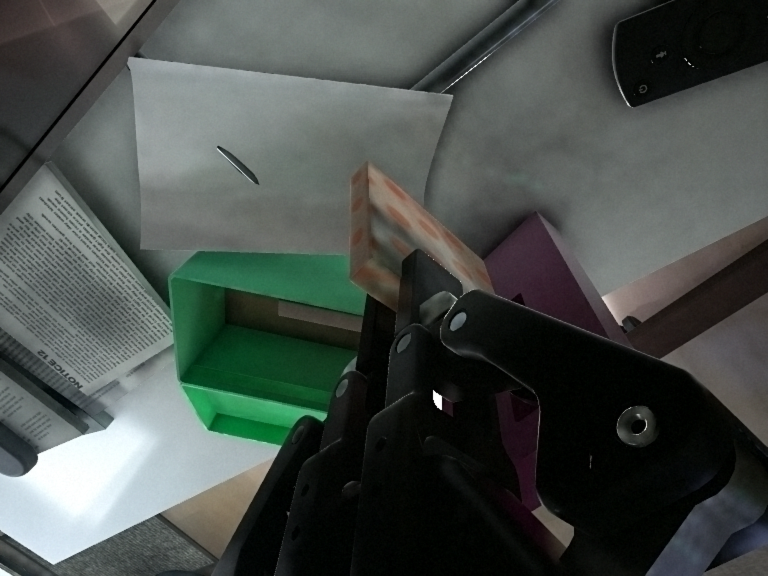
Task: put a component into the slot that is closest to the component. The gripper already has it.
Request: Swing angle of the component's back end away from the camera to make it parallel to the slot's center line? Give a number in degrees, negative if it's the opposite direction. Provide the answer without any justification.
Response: 14
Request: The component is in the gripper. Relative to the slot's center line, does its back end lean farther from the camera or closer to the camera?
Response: Closer
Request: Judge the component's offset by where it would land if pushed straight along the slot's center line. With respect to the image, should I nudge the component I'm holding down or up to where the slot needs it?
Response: down
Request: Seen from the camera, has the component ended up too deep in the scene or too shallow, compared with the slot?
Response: Too deep
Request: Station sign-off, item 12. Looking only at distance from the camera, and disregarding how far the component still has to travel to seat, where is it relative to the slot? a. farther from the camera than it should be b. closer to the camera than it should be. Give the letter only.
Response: a
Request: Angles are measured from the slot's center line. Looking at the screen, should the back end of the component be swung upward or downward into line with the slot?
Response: upward
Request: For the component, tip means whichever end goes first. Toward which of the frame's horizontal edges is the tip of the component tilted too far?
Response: Toward the top edge
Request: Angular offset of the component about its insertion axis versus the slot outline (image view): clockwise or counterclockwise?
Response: clockwise
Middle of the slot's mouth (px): [518, 347]
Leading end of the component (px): [490, 316]
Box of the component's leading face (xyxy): [465, 260, 524, 387]
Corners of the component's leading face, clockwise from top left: [465, 275], [484, 260], [524, 370], [498, 387]
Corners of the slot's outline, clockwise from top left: [493, 315], [520, 291], [554, 395], [515, 424]
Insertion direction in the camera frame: [0.77, 0.60, 0.22]
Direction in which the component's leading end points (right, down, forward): [0.75, 0.49, 0.45]
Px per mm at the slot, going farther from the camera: 1.3
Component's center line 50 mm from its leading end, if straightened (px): [400, 243]
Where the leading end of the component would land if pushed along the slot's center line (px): [510, 332]
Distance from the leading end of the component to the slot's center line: 14 mm
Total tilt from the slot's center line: 15 degrees
